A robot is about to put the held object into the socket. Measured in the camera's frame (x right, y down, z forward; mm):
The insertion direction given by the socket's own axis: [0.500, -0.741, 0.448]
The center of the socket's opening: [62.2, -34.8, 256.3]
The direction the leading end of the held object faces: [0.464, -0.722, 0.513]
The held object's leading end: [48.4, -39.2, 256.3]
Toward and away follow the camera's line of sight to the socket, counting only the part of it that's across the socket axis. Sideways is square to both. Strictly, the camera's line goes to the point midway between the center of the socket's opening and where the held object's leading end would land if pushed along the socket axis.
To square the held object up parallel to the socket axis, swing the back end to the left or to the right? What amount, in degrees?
2° left
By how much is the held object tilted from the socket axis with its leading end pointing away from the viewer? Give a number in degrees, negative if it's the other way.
+4
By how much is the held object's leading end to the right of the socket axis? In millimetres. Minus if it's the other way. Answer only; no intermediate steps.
-14.0
